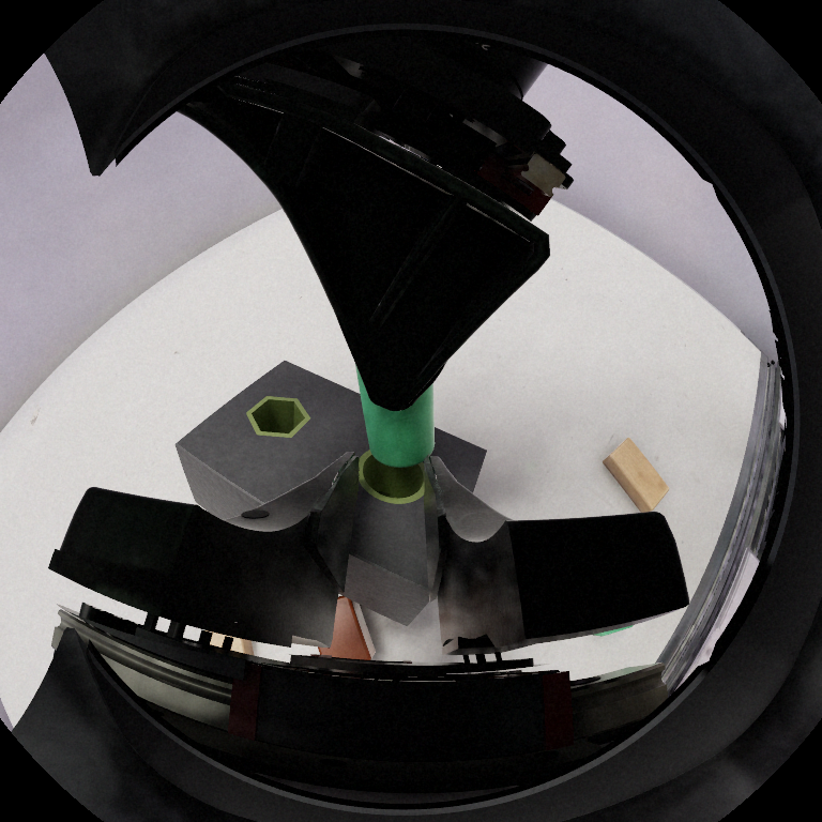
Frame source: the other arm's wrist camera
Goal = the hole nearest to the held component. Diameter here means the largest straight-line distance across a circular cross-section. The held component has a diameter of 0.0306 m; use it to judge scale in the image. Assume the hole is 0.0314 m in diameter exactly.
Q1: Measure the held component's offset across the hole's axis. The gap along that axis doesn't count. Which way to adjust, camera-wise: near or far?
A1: Near.

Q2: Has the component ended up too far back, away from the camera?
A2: Yes

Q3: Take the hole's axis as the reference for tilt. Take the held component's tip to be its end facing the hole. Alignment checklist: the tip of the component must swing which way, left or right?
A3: left

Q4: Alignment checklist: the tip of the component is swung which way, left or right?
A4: right
